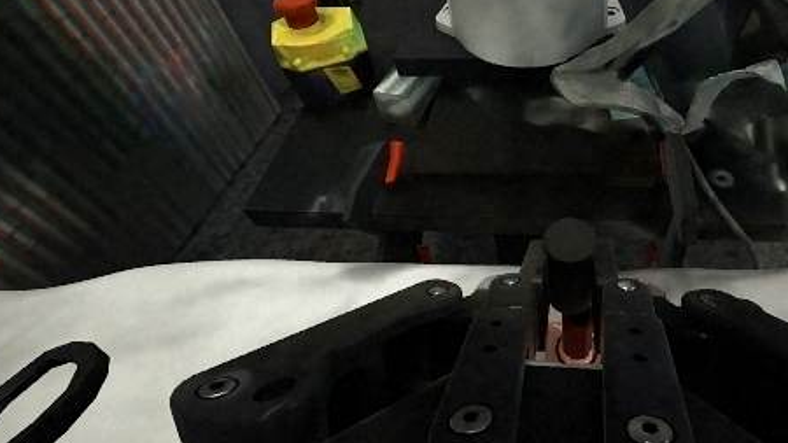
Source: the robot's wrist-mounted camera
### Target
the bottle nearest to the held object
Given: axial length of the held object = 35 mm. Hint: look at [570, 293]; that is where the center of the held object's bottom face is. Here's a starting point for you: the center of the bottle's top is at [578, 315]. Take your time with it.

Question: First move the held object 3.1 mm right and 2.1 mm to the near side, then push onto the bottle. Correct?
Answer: Yes. It's already straight, so go ahead.
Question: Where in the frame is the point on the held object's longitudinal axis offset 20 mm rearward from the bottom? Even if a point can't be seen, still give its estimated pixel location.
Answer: [570, 264]
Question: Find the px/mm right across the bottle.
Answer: 2.6
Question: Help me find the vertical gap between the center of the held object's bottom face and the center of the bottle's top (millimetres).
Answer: 13.0
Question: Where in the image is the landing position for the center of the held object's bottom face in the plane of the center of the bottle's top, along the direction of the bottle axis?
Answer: [570, 310]
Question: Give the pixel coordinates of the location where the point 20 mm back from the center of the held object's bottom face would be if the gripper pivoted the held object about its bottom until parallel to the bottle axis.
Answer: [570, 264]
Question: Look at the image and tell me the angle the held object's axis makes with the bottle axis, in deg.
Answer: 0
